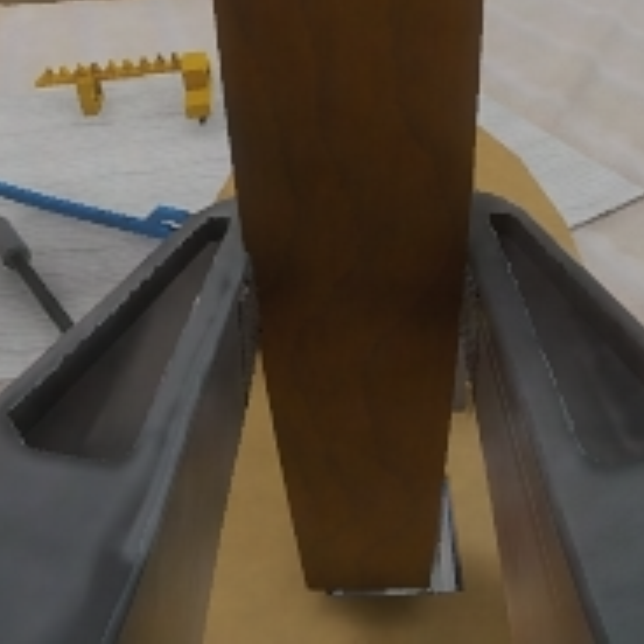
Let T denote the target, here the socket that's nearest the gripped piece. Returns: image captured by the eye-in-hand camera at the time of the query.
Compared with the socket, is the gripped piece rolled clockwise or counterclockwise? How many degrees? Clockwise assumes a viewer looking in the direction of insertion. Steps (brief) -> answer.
Across its bottom, its midline runs from (310, 545) to (425, 543)
Matched to the socket, that would run from (310, 545) to (425, 543)
So it's rolled about 0°
So: 0°
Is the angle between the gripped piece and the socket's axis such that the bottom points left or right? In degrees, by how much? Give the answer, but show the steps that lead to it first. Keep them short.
Bottom at (367, 545)
50 mm back along its center line: (363, 429)
If it were straight, that would be at (359, 386)
The difference has a component of 3.3 px right
At about 6.63 px/mm, that's 3.3 / 6.63 = 0.5 mm
Its upper end leans asin(0.5 / 50) = 1° that way, so its bottom points left
So: left, 1°
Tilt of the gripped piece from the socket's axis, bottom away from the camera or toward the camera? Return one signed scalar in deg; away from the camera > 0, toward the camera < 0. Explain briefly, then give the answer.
If it were straight, the gripped piece would be seen about 33° from end-on
It's seen about 22° from end-on
Its upper end leans 33 - 22 = 11° toward the camera, so its bottom points away from the camera
So: 11
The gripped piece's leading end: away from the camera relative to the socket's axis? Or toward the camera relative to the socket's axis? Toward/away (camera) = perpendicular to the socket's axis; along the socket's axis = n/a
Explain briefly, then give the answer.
Bottom at (367, 545), socket at (392, 533)
Gap along the axis ≈ 3.2 mm
Pushed straight in, it lands at (368, 553)
Its miss has a component of 19.2 px toward the camera
Scale that way ≈ 3.73 px/mm
Offset = 19.2 / 3.73 = 5.1 mm
So: toward
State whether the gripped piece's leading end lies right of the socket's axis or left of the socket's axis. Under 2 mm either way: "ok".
left
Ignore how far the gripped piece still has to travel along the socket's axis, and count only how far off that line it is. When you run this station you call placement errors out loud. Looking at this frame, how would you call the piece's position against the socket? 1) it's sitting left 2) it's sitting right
1
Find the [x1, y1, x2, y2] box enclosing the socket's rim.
[327, 475, 462, 595]
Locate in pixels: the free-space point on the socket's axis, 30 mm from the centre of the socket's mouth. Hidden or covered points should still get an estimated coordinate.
(391, 449)
